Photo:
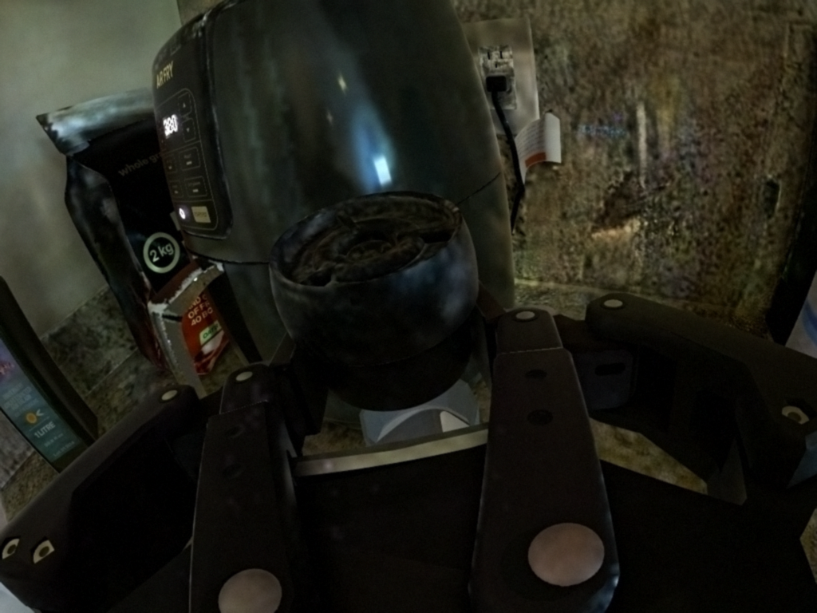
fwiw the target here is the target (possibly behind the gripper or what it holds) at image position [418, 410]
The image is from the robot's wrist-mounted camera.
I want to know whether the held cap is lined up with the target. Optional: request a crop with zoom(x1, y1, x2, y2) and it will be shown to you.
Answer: zoom(200, 130, 530, 460)
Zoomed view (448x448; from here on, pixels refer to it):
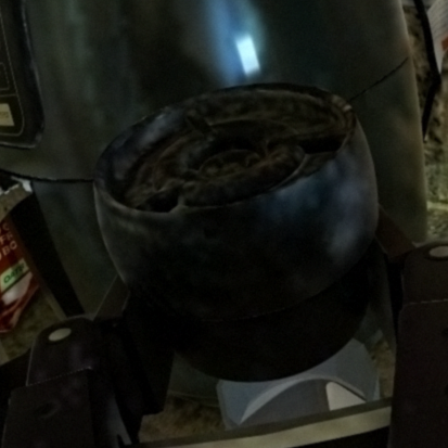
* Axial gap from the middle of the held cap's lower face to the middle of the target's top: 23.7 mm
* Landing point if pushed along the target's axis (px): [282, 369]
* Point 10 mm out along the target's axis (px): [290, 354]
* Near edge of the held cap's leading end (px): [283, 382]

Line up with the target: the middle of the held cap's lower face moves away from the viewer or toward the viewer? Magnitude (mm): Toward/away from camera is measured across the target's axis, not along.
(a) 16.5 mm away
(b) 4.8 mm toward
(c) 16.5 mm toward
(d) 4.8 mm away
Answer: b

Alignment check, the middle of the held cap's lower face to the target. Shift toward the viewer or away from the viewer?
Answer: Toward
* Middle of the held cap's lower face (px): [266, 301]
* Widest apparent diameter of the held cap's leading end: 205 px
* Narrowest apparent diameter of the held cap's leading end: 143 px
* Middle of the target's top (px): [296, 381]
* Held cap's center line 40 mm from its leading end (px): [225, 144]

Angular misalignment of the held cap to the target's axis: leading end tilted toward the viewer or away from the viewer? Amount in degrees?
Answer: Away, 3°

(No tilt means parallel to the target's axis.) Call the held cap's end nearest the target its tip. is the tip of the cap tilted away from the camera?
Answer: yes
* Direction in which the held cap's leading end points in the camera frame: [0.16, 0.78, 0.61]
